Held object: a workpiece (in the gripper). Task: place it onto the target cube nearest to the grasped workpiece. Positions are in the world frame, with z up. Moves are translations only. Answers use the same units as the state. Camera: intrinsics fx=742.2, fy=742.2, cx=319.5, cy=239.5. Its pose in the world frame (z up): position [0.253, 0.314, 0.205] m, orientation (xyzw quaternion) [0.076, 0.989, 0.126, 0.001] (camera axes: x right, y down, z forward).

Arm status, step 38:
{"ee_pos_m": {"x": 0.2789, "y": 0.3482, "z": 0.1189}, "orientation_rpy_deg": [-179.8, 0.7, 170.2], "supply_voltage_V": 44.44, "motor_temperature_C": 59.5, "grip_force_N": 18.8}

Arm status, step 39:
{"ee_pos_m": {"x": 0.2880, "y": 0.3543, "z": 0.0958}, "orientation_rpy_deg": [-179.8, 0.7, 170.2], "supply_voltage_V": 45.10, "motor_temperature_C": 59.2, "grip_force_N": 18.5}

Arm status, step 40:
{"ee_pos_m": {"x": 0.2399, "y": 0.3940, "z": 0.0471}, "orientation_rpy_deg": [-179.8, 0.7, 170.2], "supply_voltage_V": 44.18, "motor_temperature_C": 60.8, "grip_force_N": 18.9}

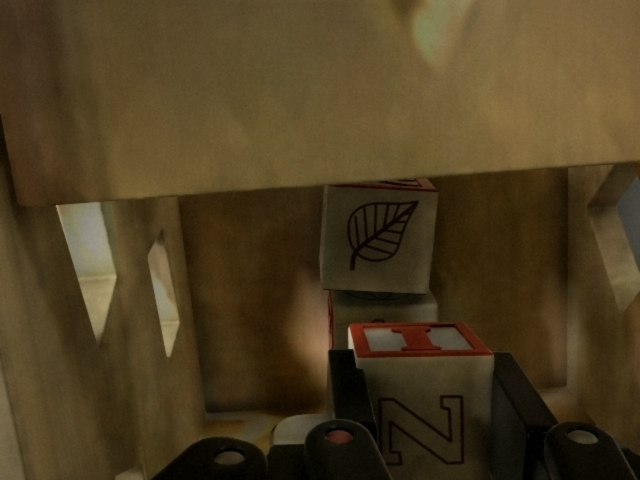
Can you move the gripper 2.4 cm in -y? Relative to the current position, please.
{"x": 0.0000, "y": -0.0240, "z": 0.0000}
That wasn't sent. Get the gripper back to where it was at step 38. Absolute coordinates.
{"x": 0.2789, "y": 0.3482, "z": 0.1189}
